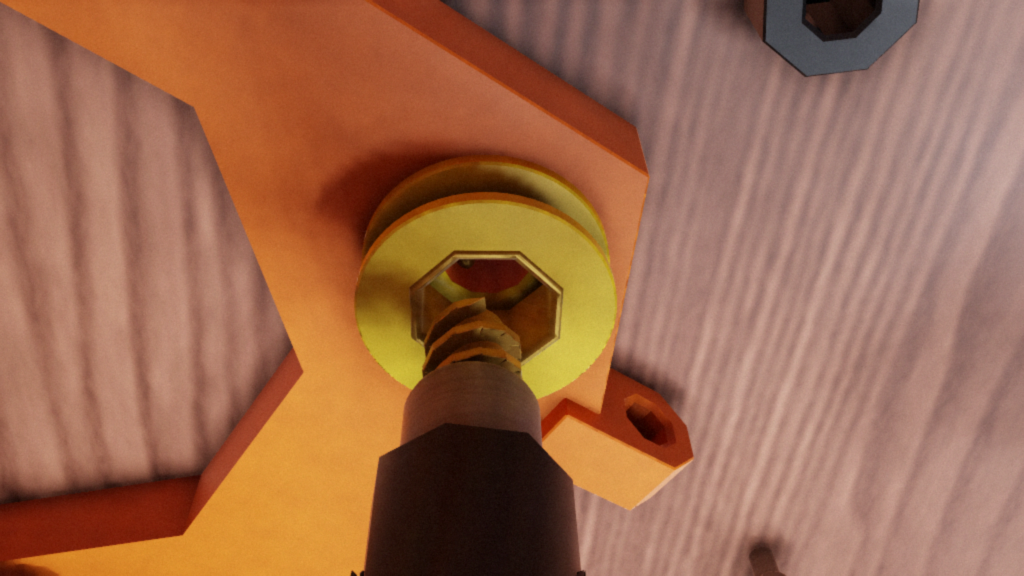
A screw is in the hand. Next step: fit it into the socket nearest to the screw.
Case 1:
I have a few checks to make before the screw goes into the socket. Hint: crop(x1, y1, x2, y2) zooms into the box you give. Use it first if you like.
crop(220, 76, 720, 576)
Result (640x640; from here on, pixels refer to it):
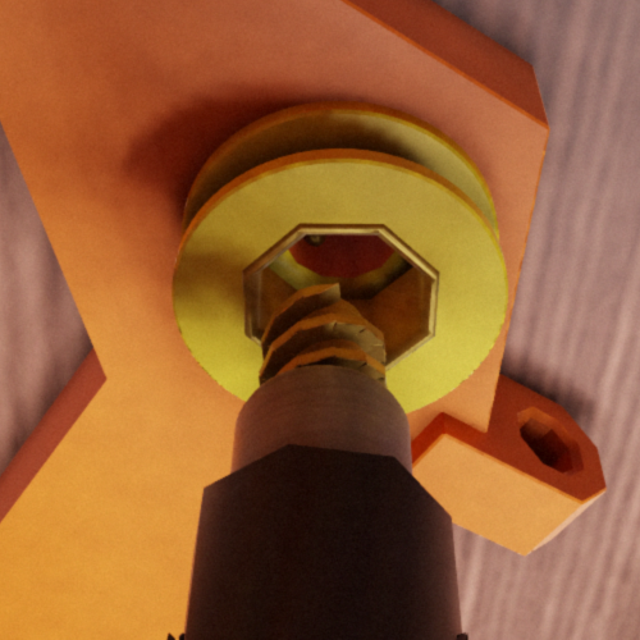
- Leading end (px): (324, 325)
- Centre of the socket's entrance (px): (340, 306)
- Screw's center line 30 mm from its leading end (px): (320, 555)
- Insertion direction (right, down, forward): [-0.03, -0.59, 0.80]
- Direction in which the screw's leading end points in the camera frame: [-0.02, -0.60, 0.80]
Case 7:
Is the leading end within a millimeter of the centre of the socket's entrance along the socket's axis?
Yes
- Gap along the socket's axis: 0.7 mm
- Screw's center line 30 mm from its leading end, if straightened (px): (322, 554)
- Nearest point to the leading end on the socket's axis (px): (340, 310)
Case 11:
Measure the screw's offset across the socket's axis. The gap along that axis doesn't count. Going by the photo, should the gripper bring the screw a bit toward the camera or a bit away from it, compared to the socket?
A bit toward the camera, 1.9 mm.
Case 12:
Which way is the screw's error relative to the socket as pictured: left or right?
Left
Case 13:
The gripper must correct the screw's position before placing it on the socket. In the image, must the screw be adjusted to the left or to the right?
To the right
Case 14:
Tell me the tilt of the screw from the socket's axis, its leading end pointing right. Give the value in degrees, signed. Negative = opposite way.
0
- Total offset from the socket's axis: 2.5 mm
